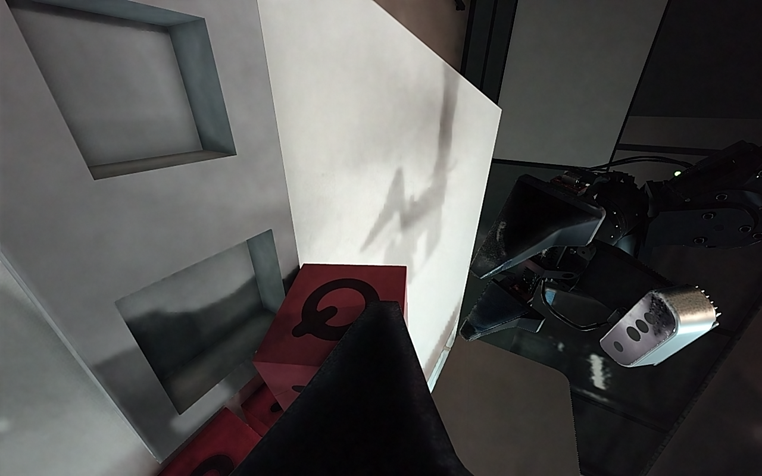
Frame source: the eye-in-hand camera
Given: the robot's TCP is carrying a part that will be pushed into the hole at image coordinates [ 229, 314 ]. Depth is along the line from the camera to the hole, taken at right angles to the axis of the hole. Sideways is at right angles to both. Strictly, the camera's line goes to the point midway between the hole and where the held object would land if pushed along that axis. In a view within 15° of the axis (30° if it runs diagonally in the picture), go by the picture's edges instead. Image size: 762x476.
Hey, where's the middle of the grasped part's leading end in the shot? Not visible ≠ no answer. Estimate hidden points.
[297, 339]
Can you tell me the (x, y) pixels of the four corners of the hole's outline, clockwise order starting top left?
[112, 301], [271, 228], [290, 321], [179, 415]
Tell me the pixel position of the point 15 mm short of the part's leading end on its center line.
[328, 341]
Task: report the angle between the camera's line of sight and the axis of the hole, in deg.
43°
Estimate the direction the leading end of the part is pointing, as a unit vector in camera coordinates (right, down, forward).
[-0.99, -0.01, 0.14]
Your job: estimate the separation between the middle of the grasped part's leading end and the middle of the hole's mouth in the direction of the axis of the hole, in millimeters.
11 mm
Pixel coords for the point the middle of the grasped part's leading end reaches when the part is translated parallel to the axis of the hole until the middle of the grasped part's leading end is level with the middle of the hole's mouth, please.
[280, 330]
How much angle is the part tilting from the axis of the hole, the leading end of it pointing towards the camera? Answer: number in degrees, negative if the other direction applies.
8
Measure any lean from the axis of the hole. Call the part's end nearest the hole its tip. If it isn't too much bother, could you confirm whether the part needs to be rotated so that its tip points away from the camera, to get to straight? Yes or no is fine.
Yes
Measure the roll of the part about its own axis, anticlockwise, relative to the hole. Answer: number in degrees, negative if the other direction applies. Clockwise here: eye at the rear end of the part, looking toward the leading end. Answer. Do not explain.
9
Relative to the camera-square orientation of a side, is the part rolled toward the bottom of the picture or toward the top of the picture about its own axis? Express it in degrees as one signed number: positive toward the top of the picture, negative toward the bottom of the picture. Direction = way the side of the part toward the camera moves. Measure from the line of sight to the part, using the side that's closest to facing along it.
32
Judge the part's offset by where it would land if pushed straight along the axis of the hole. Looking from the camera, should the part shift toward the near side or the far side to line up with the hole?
Near side
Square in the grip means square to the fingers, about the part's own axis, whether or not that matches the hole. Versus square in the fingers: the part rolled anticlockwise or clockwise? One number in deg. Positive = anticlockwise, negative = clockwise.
-1
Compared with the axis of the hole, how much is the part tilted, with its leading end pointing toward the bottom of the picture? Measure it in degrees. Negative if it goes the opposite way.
21
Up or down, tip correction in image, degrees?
Up 21°
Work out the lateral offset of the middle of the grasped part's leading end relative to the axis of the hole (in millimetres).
31 mm
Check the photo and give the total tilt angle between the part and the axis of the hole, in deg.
23°
